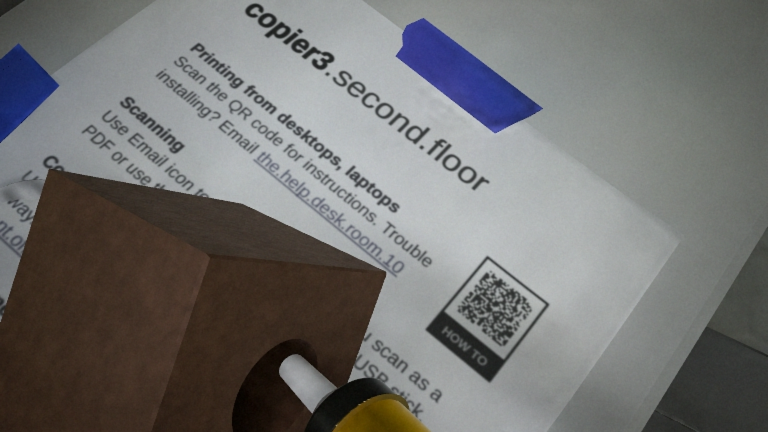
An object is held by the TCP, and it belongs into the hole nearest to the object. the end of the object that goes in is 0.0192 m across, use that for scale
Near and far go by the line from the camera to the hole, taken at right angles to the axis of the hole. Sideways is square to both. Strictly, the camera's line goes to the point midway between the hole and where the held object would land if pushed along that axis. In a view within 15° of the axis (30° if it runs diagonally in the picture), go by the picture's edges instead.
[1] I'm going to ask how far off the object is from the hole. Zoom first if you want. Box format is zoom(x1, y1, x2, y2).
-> zoom(150, 160, 410, 420)
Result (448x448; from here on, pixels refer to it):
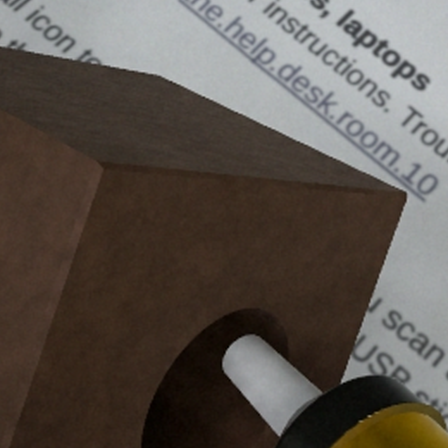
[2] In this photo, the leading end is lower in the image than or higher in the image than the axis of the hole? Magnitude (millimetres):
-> Higher, 6 mm
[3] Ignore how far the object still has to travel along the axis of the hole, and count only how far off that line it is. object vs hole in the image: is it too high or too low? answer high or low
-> high
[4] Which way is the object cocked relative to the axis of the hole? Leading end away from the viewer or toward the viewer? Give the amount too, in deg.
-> Away, 5°
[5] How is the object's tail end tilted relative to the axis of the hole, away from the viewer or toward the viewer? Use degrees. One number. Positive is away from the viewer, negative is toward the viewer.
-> -5
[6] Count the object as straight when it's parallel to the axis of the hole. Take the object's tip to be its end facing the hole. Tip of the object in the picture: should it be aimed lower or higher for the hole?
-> lower
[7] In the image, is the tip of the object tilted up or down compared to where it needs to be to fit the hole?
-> up
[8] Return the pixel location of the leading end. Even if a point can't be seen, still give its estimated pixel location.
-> (241, 353)
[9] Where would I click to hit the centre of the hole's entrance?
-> (218, 401)
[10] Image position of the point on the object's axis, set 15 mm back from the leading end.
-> (320, 434)
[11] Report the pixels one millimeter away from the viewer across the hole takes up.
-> 5.0
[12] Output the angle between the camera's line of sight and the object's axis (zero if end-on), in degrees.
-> 51°
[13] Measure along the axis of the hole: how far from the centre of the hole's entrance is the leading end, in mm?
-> 1 mm
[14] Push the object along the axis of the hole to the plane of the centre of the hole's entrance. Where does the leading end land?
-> (234, 349)
